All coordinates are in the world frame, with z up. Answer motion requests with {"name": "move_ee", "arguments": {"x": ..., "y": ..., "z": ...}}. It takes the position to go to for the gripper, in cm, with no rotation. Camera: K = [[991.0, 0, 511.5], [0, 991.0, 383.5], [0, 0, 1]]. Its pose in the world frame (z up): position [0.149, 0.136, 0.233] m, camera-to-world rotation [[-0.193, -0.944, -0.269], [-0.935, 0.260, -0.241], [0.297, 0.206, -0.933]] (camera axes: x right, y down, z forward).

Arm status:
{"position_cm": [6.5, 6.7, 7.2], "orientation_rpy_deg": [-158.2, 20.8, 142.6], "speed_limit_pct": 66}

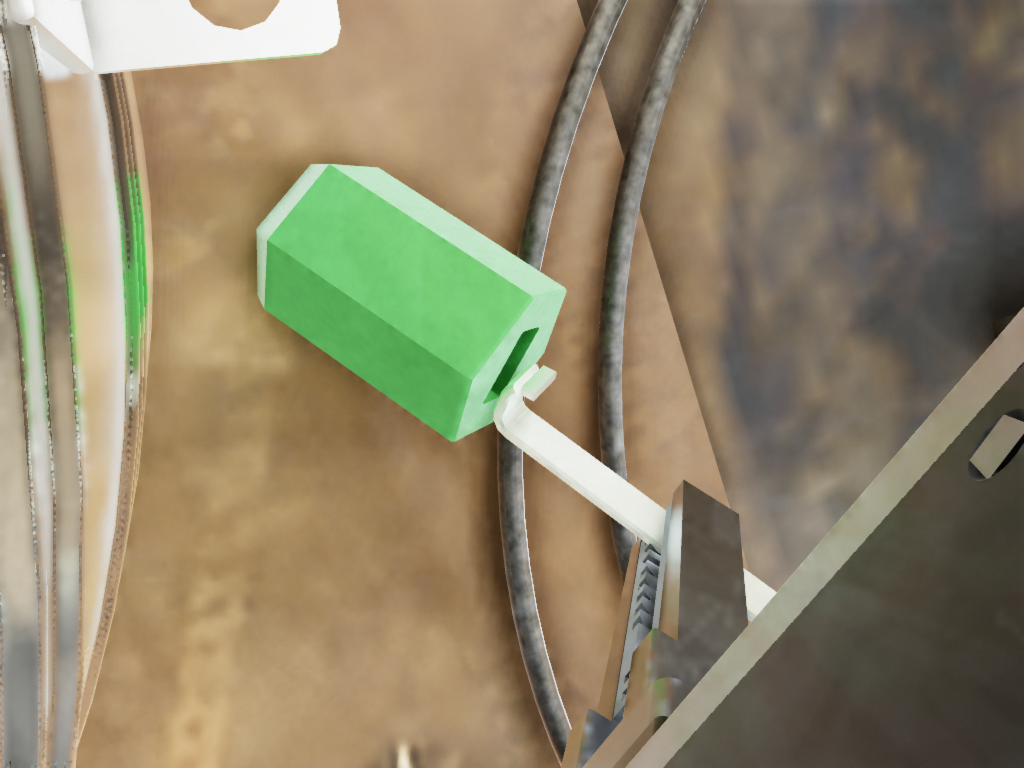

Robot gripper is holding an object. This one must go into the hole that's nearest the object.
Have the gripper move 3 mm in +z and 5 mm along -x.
{"name": "move_ee", "arguments": {"x": 6.0, "y": 6.7, "z": 7.5}}
